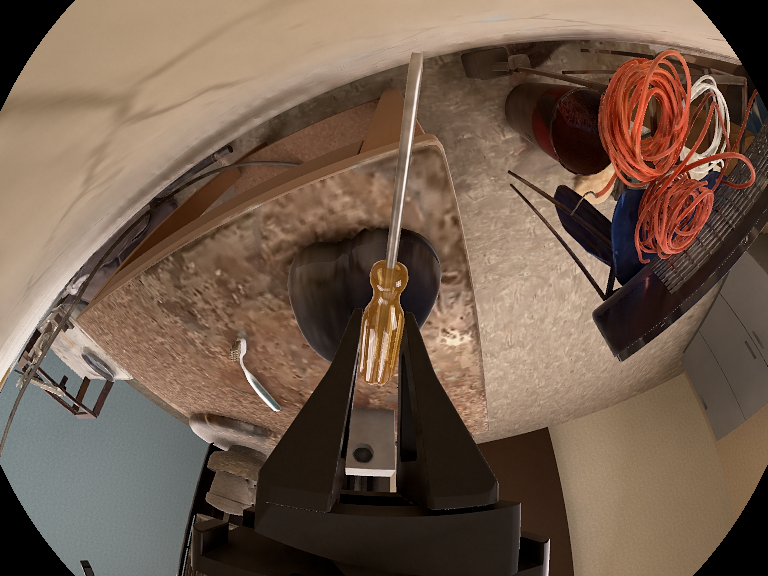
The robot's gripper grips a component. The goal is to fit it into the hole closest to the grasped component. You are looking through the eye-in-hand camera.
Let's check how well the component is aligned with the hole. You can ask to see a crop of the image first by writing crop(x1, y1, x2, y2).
crop(190, 260, 470, 540)
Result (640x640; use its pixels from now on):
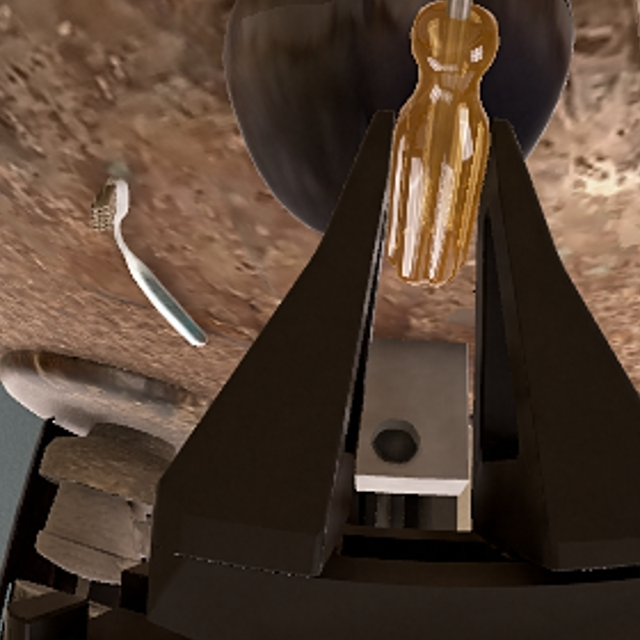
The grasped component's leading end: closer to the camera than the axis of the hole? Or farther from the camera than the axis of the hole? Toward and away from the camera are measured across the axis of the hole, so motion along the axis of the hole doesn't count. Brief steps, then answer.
Leading end at (425, 263), hole at (395, 441)
Gap along the axis ≈ 141.4 mm
Pushed straight in, it lands at (396, 437)
Its miss has a component of 3.5 px farther from the camera
Scale that way ≈ 2.29 px/mm
Offset = 3.5 / 2.29 = 1.5 mm
Answer: farther
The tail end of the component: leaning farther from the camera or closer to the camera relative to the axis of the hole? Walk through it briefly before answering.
Leading end at (425, 263)
50 mm back along its center line: (447, 91)
If it were straight, that would be at (450, 107)
The difference has a component of 15.5 px farther from the camera
At about 4.2 px/mm, that's 15.5 / 4.2 = 3.7 mm
Its tail end leans asin(3.7 / 50) = 4° that way, so its leading end points closer to the camera
Answer: farther
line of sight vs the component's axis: 35°
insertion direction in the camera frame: [-0.10, 0.74, 0.66]
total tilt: 4°
